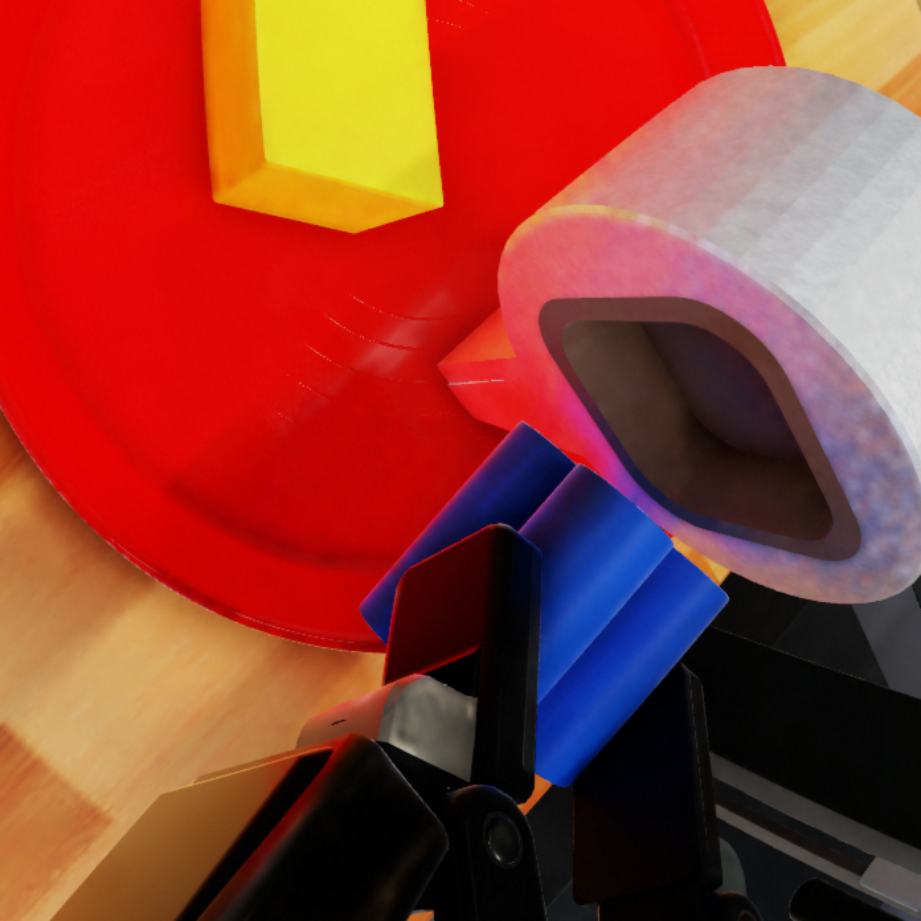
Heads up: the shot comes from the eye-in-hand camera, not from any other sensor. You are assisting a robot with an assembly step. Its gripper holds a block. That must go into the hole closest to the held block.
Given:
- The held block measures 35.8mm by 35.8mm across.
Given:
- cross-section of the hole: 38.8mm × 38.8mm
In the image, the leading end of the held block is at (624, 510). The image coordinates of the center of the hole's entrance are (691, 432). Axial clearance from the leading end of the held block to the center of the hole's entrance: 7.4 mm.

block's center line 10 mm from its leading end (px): (582, 559)
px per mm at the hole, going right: 7.3
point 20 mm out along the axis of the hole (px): (600, 537)
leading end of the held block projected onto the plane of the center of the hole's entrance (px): (652, 477)
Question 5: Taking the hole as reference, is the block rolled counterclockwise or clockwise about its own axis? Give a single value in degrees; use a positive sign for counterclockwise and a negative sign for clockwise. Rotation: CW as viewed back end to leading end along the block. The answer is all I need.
-7.1
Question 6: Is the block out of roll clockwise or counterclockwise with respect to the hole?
clockwise
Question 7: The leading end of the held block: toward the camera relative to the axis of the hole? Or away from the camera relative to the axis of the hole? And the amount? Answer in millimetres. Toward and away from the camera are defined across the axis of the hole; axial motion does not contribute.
21.0 mm away
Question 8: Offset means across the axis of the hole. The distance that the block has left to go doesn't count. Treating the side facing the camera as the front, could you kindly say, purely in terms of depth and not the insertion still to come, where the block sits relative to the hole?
Behind it
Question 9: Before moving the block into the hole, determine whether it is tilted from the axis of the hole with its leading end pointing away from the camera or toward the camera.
toward
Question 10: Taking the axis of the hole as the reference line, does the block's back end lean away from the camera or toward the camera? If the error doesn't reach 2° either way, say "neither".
away
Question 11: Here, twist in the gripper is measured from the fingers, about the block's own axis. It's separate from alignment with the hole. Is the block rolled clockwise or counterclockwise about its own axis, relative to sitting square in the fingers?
clockwise
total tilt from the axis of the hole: 15.9°
